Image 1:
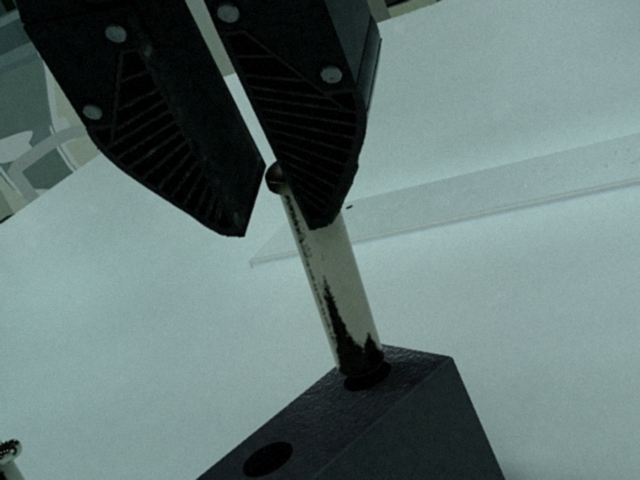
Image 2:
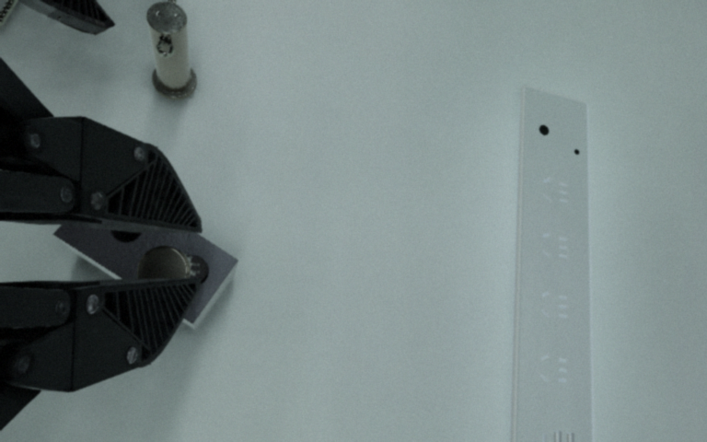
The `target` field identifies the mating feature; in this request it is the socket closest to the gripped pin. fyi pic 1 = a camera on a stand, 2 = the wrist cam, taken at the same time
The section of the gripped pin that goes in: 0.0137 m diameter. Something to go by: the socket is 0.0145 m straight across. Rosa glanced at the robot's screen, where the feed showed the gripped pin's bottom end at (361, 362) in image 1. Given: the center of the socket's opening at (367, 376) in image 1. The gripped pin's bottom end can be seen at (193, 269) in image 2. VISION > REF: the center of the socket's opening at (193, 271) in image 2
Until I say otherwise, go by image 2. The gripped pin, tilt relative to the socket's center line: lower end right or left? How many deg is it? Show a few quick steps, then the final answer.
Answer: Lower end at (193, 269)
50 mm back along its center line: (171, 270)
If it were straight, that would be at (189, 247)
The difference has a component of 16.0 px left
At about 2.72 px/mm, that's 16.0 / 2.72 = 5.9 mm
Its upper end leans asin(5.9 / 50) = 7° that way, so its lower end points right
Answer: right, 7 degrees
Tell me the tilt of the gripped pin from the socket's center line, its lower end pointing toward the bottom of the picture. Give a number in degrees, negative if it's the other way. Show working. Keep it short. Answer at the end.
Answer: Lower end at (193, 269)
50 mm back along its center line: (171, 270)
If it were straight, that would be at (189, 247)
The difference has a component of 23.8 px toward the bottom of the picture
At about 2.55 px/mm, that's 23.8 / 2.55 = 9.3 mm
Its upper end leans asin(9.3 / 50) = 11° that way, so its lower end points toward the top of the picture
Answer: -11
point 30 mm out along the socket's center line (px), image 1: (325, 285)
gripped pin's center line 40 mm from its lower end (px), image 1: (323, 243)
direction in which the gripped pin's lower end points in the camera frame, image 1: [0.26, 0.83, 0.49]
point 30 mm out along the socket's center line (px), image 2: (191, 259)
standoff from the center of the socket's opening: 4.6 mm
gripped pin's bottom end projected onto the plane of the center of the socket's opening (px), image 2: (193, 271)
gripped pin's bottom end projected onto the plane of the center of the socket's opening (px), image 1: (367, 376)
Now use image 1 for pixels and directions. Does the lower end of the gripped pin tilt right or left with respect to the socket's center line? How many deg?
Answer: left, 6 degrees
